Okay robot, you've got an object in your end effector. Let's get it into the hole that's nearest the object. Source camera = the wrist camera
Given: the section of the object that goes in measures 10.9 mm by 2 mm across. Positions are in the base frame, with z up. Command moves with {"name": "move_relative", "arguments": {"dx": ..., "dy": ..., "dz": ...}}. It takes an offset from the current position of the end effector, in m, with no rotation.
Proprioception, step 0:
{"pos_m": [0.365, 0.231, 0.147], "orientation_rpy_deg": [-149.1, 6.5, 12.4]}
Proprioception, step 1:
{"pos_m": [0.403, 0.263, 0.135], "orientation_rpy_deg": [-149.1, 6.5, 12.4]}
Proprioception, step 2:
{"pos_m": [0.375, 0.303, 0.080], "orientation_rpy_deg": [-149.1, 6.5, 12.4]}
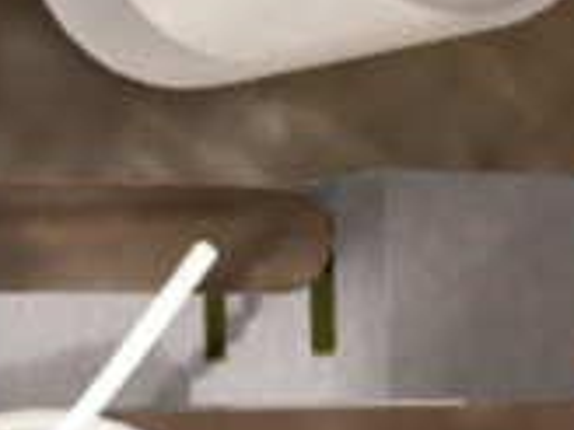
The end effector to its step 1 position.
{"name": "move_relative", "arguments": {"dx": 0.028, "dy": -0.040, "dz": 0.055}}
